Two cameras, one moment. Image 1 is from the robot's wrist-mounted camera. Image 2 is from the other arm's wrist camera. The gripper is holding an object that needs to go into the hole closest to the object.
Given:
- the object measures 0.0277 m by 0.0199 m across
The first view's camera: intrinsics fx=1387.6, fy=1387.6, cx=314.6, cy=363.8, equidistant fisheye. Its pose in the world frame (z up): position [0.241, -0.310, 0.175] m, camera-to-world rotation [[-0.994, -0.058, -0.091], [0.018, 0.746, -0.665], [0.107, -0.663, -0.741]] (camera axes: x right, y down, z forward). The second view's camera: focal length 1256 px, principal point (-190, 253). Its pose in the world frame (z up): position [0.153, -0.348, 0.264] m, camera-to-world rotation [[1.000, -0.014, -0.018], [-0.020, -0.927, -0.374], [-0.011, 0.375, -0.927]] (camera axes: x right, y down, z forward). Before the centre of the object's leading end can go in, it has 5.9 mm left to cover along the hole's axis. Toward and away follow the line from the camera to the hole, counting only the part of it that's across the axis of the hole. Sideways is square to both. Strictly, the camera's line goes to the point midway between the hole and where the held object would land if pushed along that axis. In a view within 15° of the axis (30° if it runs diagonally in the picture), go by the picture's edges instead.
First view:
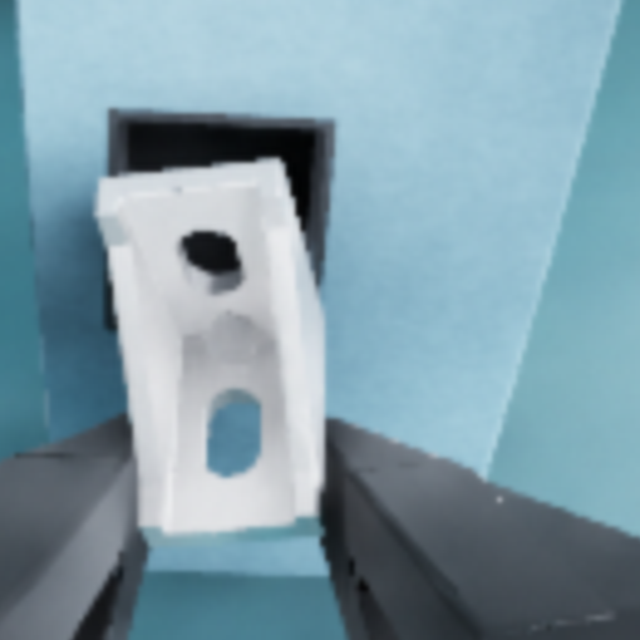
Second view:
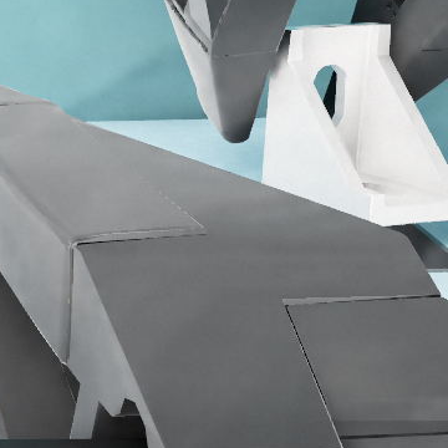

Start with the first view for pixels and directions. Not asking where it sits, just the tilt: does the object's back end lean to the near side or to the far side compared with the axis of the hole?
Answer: Far side

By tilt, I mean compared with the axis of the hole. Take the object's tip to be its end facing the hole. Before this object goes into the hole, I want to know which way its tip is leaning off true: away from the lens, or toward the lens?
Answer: Toward the lens

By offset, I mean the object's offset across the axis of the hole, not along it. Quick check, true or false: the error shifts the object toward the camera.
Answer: True

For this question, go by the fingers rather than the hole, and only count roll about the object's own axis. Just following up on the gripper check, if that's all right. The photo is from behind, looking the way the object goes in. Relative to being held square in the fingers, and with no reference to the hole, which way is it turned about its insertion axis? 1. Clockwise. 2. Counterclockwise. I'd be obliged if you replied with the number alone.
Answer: 2

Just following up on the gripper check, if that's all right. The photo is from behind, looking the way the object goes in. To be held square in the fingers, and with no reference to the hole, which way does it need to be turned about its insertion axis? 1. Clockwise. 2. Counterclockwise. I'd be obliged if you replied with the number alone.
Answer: 1

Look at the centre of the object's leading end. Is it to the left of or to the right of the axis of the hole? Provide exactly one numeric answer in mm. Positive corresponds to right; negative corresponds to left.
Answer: 0.0

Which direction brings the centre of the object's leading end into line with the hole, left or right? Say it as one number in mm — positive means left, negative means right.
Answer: 0.0

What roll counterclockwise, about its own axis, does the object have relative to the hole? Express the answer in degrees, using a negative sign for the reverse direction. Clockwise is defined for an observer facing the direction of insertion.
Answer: 13.2

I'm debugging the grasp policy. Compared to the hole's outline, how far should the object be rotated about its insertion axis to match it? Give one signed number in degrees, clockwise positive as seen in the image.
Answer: 13.2°
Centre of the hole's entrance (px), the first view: (215, 233)
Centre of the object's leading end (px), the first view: (215, 253)
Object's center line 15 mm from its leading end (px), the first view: (211, 369)
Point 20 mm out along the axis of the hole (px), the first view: (209, 367)
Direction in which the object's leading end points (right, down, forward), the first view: [-0.02, -0.83, 0.56]
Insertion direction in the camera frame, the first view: [-0.02, -0.75, 0.67]
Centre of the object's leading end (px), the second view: (364, 204)
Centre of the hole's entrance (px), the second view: (352, 233)
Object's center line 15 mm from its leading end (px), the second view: (371, 111)
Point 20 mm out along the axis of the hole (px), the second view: (370, 115)
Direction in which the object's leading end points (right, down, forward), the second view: [0.03, 0.97, 0.25]
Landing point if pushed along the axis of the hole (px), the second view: (359, 239)
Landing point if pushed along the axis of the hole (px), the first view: (216, 216)
